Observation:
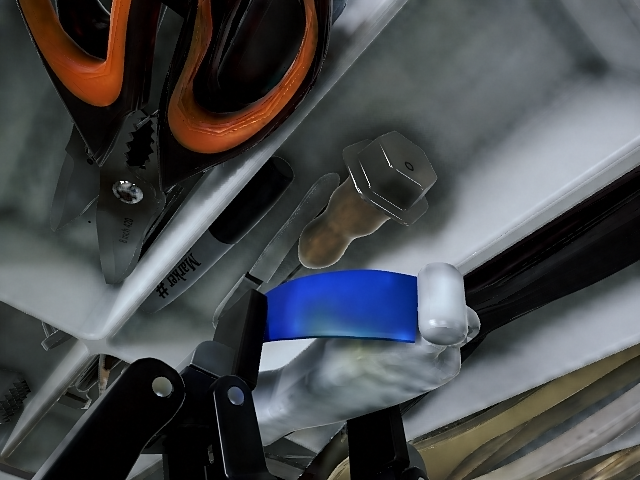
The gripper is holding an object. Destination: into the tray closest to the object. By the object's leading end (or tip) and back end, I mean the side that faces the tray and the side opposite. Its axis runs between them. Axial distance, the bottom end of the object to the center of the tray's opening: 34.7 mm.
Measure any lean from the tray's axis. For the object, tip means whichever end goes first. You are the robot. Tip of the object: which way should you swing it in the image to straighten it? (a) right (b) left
b

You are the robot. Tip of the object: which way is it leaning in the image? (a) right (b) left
a

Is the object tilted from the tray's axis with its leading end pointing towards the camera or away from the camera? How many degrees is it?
6° towards

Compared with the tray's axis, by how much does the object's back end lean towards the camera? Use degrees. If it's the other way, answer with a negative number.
-6

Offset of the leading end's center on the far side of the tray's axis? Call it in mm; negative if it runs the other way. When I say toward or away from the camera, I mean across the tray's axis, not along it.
10.5

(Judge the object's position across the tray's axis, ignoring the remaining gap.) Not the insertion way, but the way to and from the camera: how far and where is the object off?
10.5 mm too far from the camera
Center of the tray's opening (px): [313, 260]
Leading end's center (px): [305, 338]
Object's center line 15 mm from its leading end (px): [297, 373]
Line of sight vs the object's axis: 58°
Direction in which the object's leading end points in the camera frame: [0.16, -0.69, 0.71]
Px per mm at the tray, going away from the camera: 1.7
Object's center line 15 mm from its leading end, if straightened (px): [300, 371]
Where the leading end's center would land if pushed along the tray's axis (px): [313, 278]
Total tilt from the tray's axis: 7°
